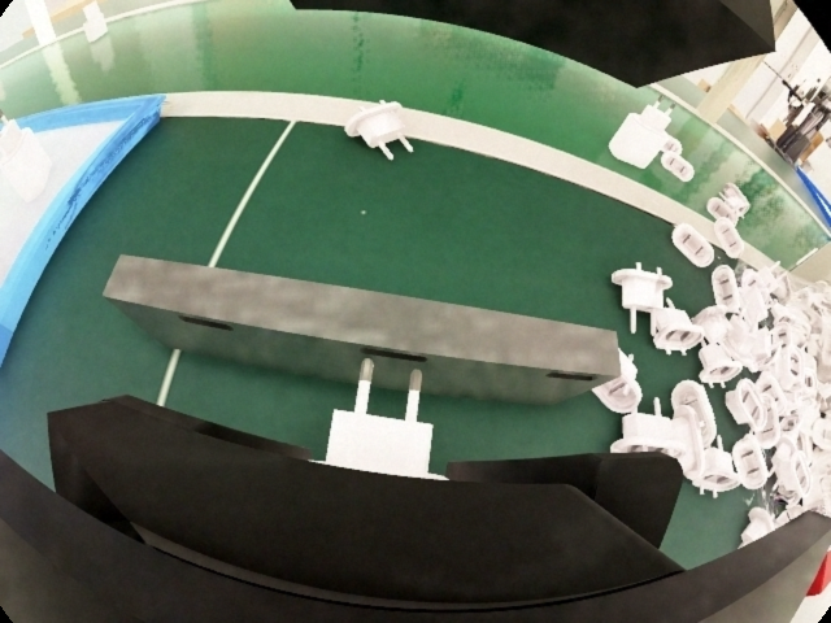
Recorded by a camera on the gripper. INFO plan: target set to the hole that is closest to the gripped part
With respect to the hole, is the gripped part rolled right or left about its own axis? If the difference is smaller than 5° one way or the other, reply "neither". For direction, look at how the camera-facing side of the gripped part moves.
Right
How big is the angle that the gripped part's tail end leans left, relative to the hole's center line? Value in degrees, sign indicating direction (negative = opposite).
+1.1
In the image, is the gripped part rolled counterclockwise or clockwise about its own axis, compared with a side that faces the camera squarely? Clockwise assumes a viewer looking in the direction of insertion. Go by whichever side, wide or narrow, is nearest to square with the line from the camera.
Clockwise
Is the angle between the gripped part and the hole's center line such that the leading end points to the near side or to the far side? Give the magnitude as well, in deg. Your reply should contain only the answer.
6.0° to the near side
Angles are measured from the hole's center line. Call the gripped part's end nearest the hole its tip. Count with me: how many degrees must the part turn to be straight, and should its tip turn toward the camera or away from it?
6.0 degrees, away from the camera.
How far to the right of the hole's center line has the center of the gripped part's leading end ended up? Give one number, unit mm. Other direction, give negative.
+0.4
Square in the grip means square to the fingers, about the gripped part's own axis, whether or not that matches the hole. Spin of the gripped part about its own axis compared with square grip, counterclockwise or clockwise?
Clockwise
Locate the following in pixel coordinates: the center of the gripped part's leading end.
[393, 364]
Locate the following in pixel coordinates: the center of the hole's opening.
[393, 355]
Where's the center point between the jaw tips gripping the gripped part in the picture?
[376, 476]
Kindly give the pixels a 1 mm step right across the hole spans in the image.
3.0
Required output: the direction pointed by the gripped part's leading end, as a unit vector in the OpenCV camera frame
[0.12, -0.93, 0.34]
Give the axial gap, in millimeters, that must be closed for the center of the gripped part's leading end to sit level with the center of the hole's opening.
3.3 mm
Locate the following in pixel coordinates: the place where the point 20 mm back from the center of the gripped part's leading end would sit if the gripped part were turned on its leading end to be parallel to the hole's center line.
[386, 424]
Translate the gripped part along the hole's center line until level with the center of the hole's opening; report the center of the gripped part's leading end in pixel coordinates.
[394, 355]
